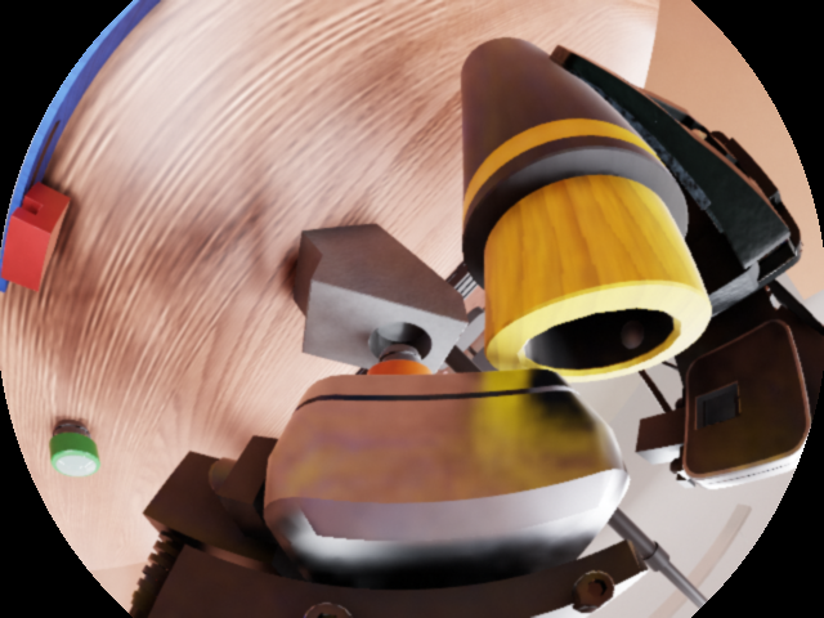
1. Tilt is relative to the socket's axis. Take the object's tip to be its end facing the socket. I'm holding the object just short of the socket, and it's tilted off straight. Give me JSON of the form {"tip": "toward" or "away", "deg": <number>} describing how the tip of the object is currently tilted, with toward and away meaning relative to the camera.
{"tip": "toward", "deg": 8}
